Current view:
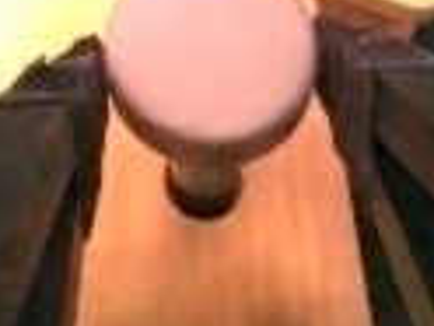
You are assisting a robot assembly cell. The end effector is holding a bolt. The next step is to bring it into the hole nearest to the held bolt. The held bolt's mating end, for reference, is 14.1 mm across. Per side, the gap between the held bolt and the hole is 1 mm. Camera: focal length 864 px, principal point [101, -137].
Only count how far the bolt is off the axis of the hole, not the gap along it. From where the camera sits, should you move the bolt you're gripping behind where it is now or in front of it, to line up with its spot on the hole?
In front

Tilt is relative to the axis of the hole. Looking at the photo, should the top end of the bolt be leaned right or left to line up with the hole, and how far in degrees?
Right, 2°

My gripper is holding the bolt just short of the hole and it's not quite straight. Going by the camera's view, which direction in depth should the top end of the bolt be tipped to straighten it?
Away from the camera

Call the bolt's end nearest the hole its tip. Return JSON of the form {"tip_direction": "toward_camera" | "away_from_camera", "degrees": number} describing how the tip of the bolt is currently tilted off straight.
{"tip_direction": "away_from_camera", "degrees": 4}
